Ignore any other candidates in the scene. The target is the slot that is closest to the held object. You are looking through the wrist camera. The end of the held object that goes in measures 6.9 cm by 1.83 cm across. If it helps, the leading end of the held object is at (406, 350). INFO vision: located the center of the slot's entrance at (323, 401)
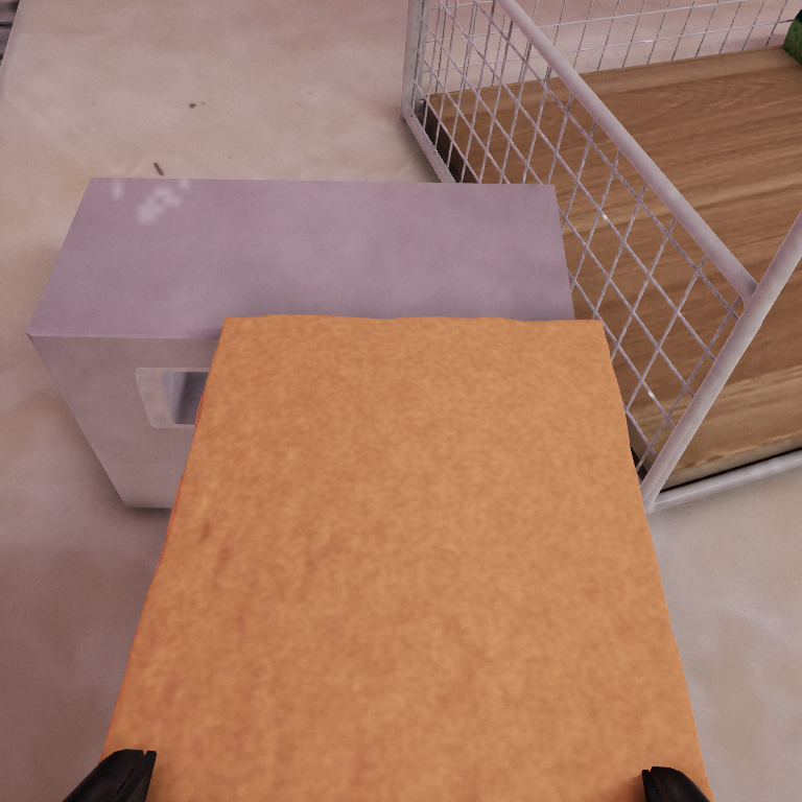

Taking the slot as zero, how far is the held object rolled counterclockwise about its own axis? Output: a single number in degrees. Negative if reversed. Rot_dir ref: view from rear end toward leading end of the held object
0
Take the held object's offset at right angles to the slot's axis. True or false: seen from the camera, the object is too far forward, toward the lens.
True
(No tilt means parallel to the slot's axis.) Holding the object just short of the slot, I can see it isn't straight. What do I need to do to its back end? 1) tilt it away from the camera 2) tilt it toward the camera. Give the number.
1
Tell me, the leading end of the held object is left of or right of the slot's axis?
right
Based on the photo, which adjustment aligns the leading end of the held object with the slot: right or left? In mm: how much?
left, 16.0 mm
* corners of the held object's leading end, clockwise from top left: (215, 308), (601, 316), (583, 388), (231, 380)
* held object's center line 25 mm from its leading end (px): (402, 456)
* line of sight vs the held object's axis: 43 degrees
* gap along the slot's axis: 9.4 mm
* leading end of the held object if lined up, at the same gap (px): (319, 436)
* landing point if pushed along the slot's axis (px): (407, 313)
